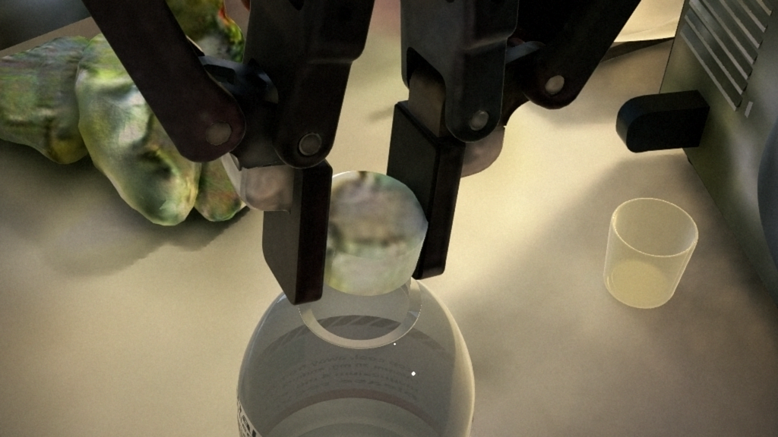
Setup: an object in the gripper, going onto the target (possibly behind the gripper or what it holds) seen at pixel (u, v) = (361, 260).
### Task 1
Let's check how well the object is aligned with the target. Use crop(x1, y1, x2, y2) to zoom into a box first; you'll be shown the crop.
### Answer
crop(270, 150, 440, 320)
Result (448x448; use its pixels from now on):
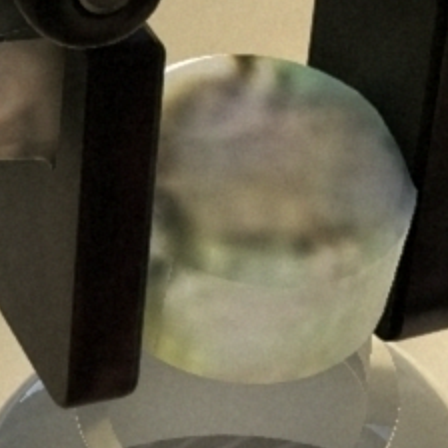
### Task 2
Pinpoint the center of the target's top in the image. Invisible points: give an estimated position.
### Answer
(241, 291)
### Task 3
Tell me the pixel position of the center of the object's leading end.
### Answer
(236, 264)
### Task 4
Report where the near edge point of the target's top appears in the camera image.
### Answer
(237, 393)
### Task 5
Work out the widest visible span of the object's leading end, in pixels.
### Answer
308 px
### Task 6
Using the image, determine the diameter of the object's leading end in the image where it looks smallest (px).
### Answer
226 px
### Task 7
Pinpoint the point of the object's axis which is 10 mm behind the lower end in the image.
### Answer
(255, 187)
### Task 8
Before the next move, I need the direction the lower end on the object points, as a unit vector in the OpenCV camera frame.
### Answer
[-0.18, 0.68, 0.71]
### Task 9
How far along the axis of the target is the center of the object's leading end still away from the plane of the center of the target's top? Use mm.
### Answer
3.8 mm
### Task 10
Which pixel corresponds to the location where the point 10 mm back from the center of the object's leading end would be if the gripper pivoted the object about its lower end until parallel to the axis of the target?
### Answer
(239, 182)
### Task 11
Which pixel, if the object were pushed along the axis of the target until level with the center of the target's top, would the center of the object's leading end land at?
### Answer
(235, 293)
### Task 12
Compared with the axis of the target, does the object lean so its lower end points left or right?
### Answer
Left
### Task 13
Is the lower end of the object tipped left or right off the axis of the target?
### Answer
Left
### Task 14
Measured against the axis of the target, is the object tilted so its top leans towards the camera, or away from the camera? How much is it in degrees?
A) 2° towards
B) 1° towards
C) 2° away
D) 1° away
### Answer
A
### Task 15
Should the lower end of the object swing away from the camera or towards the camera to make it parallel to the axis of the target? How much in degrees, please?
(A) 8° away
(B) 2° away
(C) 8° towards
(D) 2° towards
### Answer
D
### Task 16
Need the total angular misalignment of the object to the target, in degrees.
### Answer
8°
